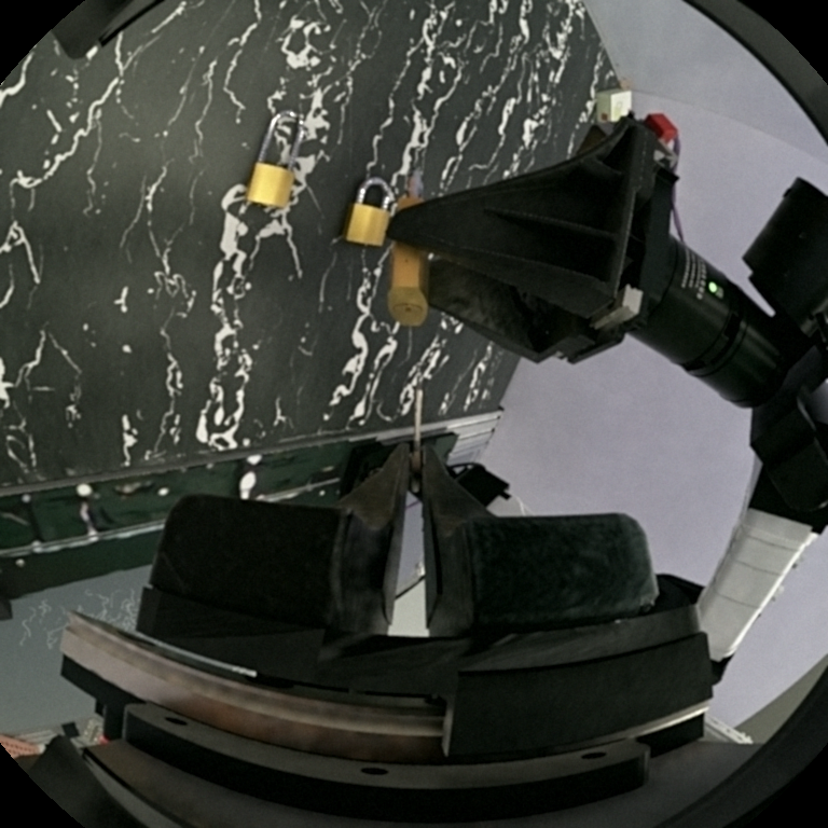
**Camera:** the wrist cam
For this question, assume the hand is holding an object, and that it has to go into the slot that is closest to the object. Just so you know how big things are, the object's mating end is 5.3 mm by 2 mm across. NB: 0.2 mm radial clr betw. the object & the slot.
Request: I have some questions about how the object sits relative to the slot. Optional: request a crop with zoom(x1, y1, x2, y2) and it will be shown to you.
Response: zoom(330, 240, 570, 480)
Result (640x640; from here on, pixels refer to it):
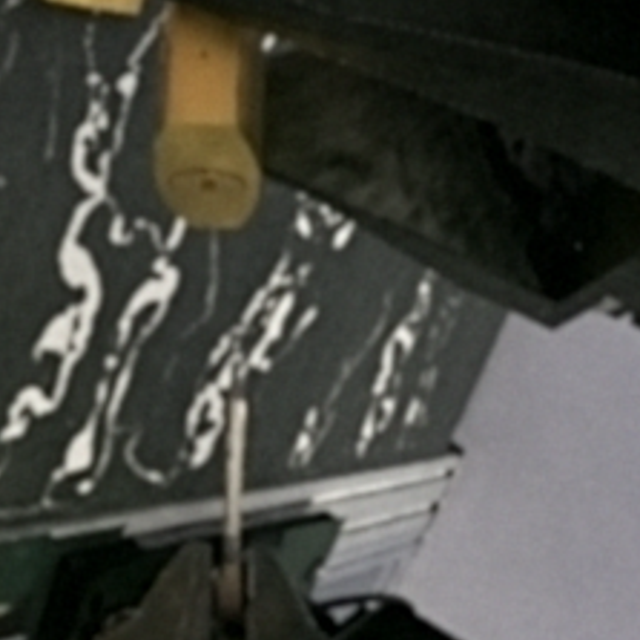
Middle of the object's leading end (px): (237, 388)
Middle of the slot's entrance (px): (207, 184)
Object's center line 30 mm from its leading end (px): (228, 592)
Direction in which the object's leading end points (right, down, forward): [0.04, -1.00, -0.08]
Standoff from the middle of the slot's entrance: 31.4 mm
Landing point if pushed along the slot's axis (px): (247, 182)
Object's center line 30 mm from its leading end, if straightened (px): (227, 596)

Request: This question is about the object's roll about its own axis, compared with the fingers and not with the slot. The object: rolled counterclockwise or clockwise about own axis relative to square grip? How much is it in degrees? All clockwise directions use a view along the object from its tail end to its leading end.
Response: Hard to tell from this view: somewhere between 30° clockwise and 7° counterclockwise. I'd look again from closer, or from another side.

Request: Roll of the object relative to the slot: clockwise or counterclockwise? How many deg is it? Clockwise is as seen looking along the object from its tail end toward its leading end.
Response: Can't tell exactly from this view: somewhere between 24° clockwise and 13° counterclockwise. A closer look or another angle would help.

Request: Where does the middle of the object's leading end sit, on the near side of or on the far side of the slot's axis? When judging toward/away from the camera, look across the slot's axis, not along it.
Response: Near side

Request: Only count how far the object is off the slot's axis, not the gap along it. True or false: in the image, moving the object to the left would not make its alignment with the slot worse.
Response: True

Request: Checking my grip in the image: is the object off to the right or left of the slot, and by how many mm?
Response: Right, 6.0 mm

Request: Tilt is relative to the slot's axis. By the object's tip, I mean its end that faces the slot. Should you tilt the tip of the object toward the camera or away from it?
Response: away

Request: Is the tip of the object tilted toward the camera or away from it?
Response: toward
